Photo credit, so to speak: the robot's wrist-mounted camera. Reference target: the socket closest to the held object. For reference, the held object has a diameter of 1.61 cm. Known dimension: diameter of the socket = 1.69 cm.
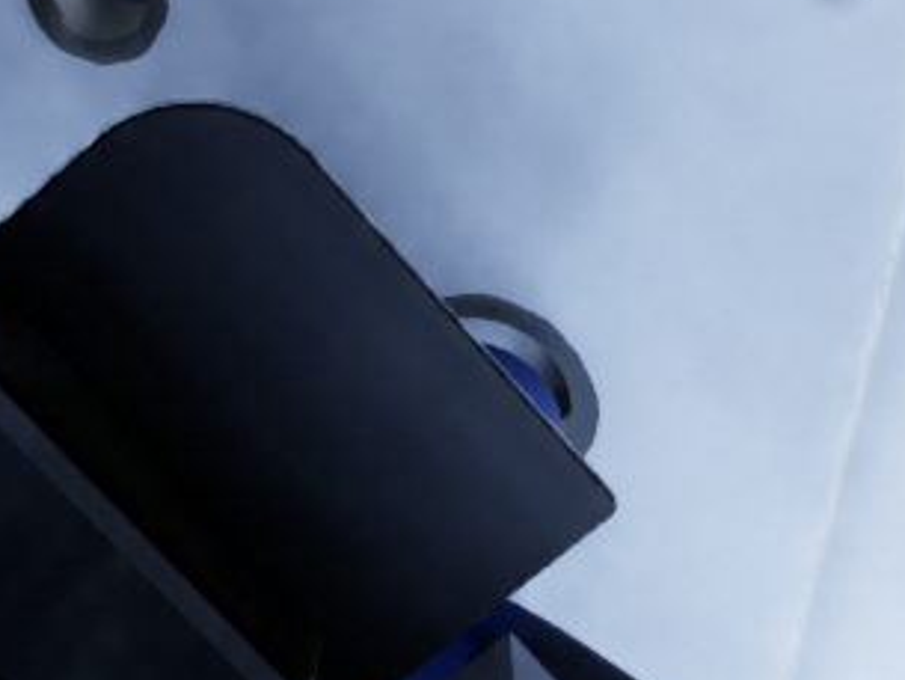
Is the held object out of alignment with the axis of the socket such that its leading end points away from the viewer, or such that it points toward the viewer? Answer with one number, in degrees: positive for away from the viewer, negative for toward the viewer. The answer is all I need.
-3
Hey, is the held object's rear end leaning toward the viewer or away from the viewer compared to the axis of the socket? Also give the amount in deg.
Away, 3°
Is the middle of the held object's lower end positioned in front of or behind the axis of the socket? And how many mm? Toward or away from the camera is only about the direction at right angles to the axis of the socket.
In front, 0.5 mm
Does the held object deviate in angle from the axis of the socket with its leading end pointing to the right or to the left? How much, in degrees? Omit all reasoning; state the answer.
Right, 2°
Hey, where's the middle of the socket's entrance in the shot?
(478, 401)
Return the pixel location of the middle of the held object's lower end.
(476, 415)
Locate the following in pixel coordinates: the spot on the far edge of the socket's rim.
(448, 474)
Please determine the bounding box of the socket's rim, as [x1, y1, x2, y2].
[387, 318, 571, 481]
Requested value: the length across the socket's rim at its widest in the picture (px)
188 px
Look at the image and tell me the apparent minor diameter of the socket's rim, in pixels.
159 px
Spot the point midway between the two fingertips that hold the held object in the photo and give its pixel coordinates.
(410, 567)
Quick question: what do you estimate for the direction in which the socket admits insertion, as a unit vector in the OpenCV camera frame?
[0.20, -0.51, 0.84]
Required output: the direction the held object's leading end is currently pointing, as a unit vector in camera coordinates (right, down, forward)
[0.25, -0.53, 0.81]
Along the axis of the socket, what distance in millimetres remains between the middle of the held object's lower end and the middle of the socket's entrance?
3.2 mm
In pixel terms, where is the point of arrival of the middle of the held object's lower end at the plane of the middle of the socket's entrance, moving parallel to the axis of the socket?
(483, 398)
